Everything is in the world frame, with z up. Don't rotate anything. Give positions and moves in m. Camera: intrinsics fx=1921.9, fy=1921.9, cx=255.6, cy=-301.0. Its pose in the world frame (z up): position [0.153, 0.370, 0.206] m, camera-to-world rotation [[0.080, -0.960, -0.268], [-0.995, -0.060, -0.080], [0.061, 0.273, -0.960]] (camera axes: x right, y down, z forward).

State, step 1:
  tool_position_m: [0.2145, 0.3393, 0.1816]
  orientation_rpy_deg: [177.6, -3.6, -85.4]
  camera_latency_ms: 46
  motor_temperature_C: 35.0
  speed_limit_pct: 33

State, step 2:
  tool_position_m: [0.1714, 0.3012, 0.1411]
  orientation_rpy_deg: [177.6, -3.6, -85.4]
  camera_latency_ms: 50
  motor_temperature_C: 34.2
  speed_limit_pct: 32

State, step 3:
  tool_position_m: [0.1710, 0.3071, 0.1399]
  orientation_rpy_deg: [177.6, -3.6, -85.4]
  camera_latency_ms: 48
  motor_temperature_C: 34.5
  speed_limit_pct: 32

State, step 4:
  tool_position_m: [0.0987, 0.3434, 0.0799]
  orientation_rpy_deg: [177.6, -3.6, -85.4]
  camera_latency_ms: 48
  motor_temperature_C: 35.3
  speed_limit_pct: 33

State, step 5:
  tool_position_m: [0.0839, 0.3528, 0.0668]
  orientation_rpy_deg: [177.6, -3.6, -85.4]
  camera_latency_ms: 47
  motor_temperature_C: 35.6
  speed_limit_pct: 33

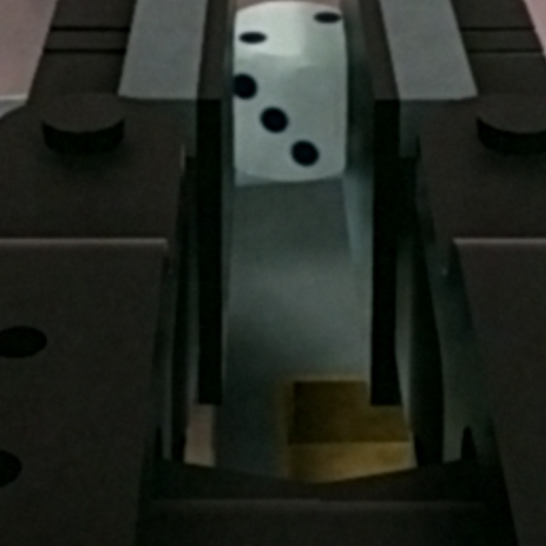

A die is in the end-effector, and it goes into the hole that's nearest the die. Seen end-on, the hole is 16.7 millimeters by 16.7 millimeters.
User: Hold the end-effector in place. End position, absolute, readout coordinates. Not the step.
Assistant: [0.0839, 0.3528, 0.0668]

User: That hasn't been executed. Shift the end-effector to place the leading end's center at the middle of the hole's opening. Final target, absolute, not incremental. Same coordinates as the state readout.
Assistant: [0.0568, 0.3424, 0.0675]

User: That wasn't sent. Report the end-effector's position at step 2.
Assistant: [0.1714, 0.3012, 0.1411]
